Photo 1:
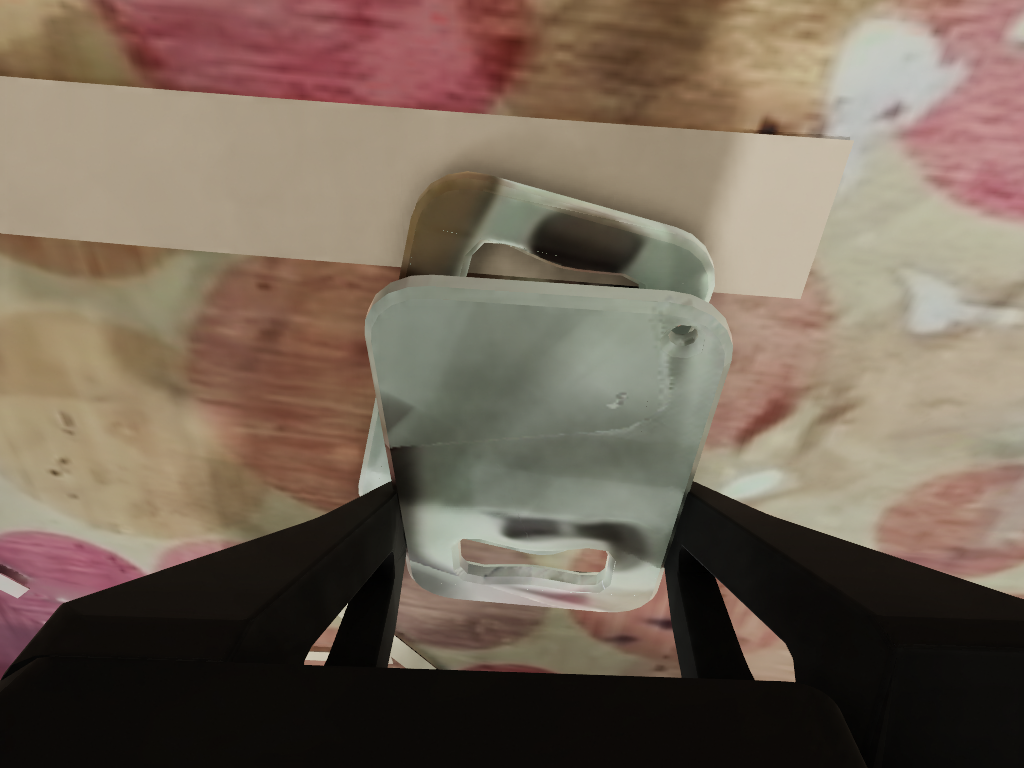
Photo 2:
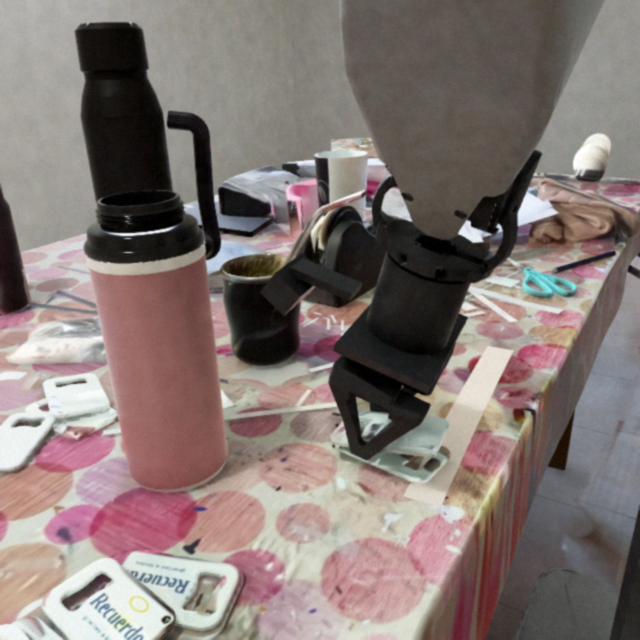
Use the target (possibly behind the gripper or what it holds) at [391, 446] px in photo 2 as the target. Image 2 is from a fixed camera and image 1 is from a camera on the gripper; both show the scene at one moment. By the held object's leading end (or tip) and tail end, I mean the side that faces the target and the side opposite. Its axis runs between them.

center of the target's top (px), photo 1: (512, 407)
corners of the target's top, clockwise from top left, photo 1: (418, 163), (739, 250), (573, 567), (352, 518)
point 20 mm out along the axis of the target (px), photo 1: (503, 490)
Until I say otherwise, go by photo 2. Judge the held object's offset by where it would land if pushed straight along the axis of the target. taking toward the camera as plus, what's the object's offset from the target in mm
+5.3 mm
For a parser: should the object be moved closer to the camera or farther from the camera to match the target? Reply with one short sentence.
It should be moved farther from the camera.
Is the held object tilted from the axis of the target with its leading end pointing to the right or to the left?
right
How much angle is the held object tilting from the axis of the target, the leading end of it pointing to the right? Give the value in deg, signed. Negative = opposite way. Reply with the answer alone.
+7
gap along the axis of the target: 15.0 mm
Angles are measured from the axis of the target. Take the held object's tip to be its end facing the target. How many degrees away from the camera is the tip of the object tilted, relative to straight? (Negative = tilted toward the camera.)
-3°
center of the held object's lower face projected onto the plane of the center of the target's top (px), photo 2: (389, 450)
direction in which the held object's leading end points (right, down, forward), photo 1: [0.09, -0.74, 0.67]
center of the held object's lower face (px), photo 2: (389, 434)
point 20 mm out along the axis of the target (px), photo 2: (392, 424)
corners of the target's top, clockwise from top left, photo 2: (329, 443), (365, 415), (455, 449), (423, 483)
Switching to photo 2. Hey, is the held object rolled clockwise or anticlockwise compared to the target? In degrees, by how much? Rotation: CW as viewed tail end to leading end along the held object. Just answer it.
anticlockwise, 13 deg
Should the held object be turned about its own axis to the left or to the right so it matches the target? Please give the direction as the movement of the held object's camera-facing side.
left
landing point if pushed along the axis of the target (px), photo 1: (542, 409)
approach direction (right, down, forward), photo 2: [0.03, 0.92, 0.40]
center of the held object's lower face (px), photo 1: (538, 470)
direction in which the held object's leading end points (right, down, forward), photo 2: [0.15, 0.93, 0.33]
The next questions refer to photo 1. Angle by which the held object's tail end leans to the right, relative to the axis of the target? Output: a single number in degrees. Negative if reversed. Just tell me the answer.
0
